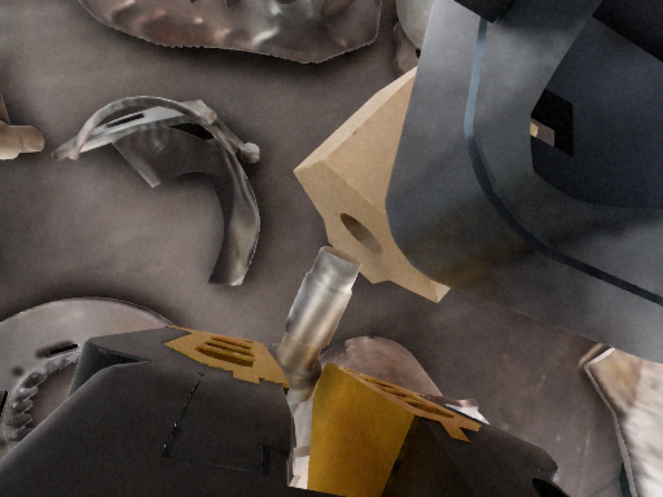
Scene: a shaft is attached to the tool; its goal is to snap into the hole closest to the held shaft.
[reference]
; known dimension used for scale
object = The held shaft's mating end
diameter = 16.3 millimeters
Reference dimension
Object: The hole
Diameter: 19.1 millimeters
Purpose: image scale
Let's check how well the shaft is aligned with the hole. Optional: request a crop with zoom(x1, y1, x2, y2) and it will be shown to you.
zoom(160, 160, 430, 430)
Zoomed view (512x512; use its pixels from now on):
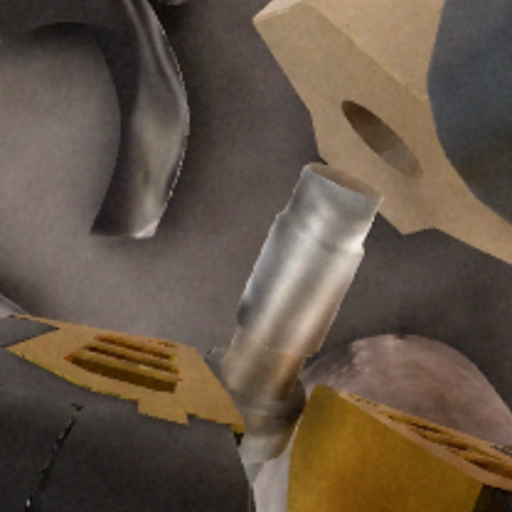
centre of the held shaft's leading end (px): (345, 178)
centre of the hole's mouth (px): (381, 140)
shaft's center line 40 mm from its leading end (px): (254, 381)
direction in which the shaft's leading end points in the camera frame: [0.40, -0.90, -0.16]
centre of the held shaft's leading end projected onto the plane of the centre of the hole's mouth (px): (383, 139)
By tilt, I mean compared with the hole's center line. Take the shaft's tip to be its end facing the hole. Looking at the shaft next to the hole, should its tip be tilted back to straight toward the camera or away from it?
Its tip should be tilted back away from the camera.
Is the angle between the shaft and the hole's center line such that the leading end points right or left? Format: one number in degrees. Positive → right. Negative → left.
-19.9
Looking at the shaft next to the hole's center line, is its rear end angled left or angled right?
right
